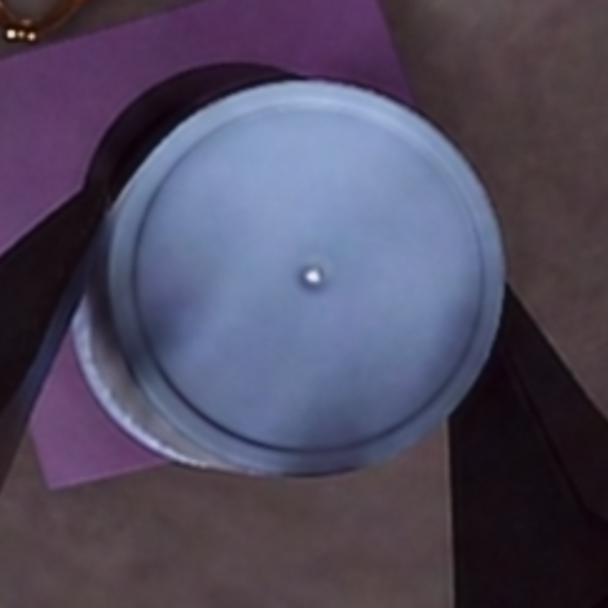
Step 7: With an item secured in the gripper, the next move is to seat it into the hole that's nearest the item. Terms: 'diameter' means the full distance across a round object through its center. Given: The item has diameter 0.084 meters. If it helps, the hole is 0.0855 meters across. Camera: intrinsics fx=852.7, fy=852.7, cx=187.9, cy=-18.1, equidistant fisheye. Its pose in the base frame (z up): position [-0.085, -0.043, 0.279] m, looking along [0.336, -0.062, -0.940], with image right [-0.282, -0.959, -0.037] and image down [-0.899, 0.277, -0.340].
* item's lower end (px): [236, 310]
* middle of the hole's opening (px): [236, 214]
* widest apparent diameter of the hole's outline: 312 px
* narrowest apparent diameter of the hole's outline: 305 px
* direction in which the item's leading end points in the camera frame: [-0.04, 0.41, 0.91]

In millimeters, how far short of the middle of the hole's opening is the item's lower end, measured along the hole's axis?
Hard to tell when looking along the axis: roughly 0 to 15 mm. A look from the side would help.

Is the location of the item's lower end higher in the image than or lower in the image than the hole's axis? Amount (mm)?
lower, 26.0 mm

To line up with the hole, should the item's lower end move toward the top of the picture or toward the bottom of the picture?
up

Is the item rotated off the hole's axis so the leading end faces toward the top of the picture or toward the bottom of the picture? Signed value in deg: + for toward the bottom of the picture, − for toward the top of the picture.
5

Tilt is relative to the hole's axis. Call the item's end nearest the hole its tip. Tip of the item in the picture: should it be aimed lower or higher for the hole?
higher

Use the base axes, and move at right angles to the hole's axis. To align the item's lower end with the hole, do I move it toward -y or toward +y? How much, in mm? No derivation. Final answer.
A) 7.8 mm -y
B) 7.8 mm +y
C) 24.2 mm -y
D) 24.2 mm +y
A

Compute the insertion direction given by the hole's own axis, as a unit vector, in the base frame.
[0.00, 0.00, -1.00]

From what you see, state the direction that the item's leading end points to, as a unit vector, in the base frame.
[-0.05, 0.10, -0.99]

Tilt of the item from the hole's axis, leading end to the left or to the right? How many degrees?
left, 5°

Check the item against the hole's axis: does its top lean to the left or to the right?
right
